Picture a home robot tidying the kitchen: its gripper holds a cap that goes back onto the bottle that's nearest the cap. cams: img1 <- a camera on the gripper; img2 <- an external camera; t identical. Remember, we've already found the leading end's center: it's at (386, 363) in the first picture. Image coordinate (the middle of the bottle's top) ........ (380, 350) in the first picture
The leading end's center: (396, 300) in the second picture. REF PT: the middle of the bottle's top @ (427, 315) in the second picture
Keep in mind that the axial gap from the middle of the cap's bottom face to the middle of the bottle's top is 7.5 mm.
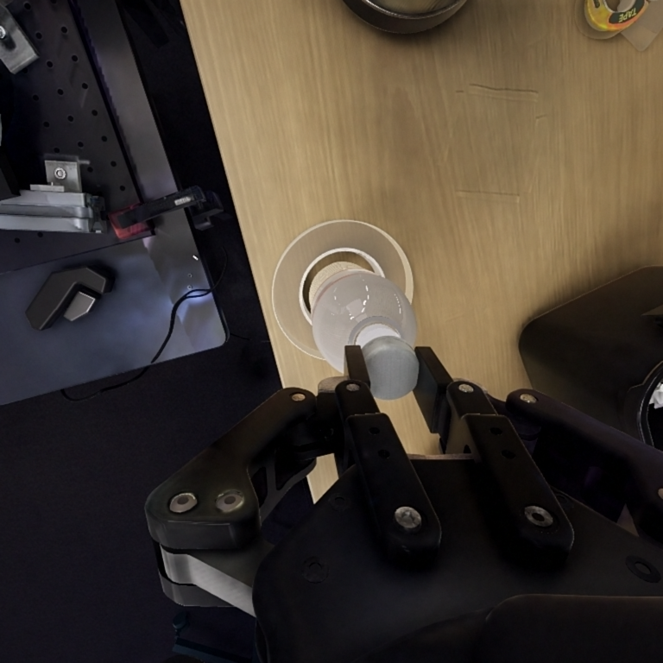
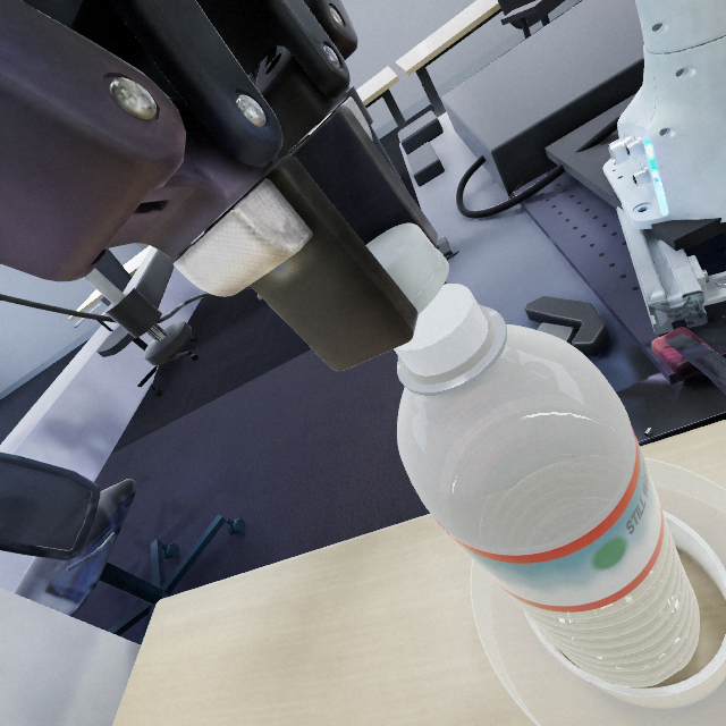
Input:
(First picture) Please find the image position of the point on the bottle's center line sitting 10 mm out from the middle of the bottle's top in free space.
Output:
(385, 356)
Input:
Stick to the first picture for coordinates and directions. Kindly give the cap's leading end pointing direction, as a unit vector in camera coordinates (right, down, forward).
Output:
[-0.02, -0.37, 0.93]
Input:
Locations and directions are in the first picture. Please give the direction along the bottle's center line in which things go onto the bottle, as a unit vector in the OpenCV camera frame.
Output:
[-0.07, -0.24, 0.97]
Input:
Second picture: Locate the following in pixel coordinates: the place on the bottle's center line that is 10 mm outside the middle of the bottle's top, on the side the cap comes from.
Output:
(407, 283)
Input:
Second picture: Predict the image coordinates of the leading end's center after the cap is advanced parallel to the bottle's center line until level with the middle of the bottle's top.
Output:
(412, 323)
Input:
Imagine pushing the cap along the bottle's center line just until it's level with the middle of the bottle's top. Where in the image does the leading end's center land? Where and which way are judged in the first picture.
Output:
(382, 358)
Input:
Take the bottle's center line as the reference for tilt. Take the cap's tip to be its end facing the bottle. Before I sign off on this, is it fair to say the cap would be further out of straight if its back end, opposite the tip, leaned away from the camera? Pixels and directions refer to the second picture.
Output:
Yes
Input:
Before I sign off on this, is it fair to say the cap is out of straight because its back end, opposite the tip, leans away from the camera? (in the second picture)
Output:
Yes
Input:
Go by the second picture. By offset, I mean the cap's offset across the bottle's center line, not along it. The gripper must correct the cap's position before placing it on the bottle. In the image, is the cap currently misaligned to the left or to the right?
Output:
To the left
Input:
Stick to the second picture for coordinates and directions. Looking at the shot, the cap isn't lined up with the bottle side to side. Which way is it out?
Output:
Left
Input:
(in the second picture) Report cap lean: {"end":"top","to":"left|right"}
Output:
{"end":"top","to":"left"}
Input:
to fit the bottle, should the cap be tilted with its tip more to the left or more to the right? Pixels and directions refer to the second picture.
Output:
left
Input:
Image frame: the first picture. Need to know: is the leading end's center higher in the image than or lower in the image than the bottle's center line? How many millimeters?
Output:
Lower, 3.9 mm
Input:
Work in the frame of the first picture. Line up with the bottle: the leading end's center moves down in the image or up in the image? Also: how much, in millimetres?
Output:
Up, 3.9 mm
